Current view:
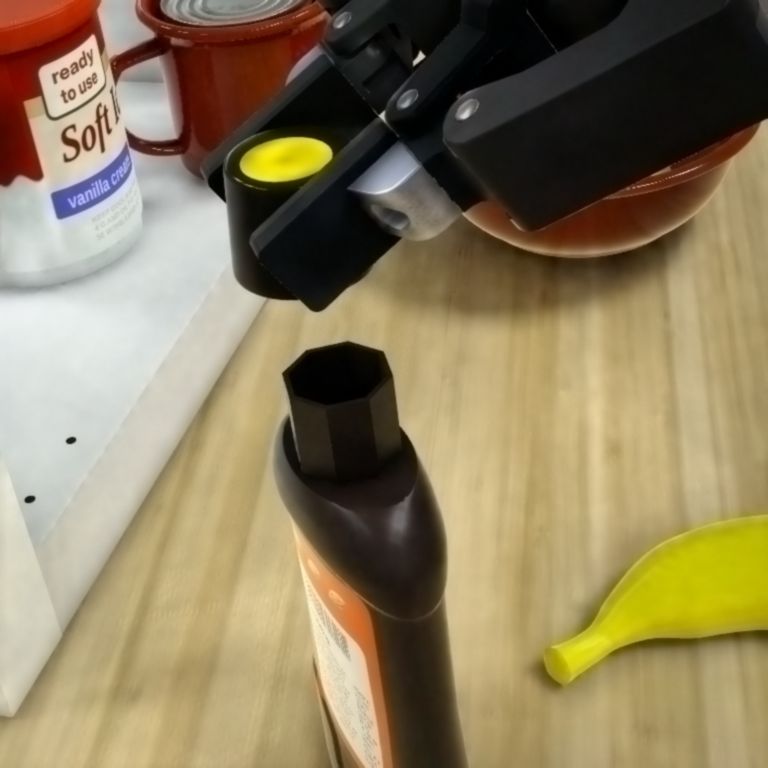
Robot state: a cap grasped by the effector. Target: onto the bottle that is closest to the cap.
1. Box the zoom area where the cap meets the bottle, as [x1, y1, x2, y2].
[100, 110, 470, 480]
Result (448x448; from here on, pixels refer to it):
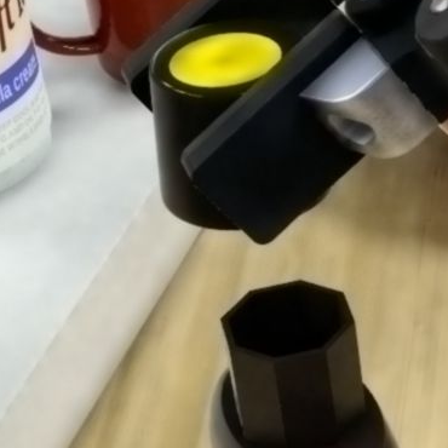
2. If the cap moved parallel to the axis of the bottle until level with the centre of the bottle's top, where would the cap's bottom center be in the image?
[271, 324]
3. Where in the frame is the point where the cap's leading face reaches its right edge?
[336, 170]
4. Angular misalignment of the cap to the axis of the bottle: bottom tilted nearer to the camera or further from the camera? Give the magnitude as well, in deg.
1° nearer
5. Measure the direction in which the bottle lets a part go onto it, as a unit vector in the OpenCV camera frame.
[0.10, 0.80, 0.60]
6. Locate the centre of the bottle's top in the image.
[287, 320]
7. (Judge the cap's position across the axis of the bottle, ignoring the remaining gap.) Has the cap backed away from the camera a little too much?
No
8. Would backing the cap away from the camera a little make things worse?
No
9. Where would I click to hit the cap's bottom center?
[248, 183]
